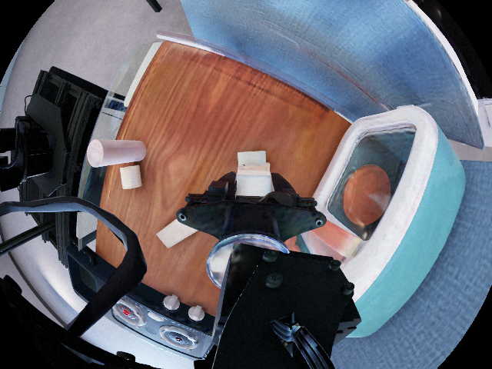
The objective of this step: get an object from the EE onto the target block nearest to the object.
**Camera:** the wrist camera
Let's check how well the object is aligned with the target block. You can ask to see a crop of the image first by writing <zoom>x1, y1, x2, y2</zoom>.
<zoom>220, 120, 320, 220</zoom>
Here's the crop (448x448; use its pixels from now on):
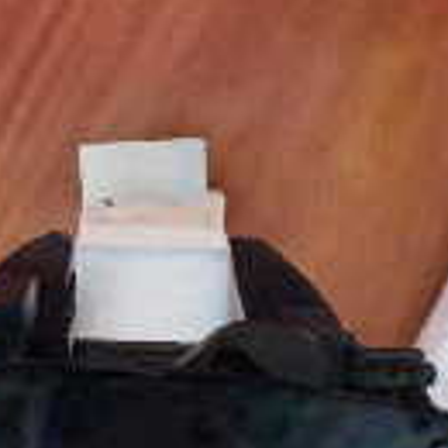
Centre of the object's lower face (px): [150, 292]
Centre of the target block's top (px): [149, 271]
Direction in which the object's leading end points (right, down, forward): [0.04, -0.33, 0.94]
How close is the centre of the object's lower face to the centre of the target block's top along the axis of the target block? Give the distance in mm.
Can't tell exactly from nearly end-on: probably 1 to 21 mm. A look from the side would help.
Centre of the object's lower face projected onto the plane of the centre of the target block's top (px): [150, 283]
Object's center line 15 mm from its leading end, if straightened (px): [150, 306]
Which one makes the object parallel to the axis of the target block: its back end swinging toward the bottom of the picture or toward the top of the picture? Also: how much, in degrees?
Up, 9 degrees
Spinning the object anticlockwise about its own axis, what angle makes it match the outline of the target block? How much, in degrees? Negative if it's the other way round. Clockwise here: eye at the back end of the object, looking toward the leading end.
+6
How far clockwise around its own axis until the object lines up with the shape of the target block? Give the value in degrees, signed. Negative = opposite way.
-6
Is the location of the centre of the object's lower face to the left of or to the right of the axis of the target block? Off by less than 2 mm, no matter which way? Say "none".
none
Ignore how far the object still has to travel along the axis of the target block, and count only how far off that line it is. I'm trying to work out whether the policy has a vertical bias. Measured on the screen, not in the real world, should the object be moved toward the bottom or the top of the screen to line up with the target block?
Top
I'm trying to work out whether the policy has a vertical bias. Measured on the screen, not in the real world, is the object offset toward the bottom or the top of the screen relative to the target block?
Bottom
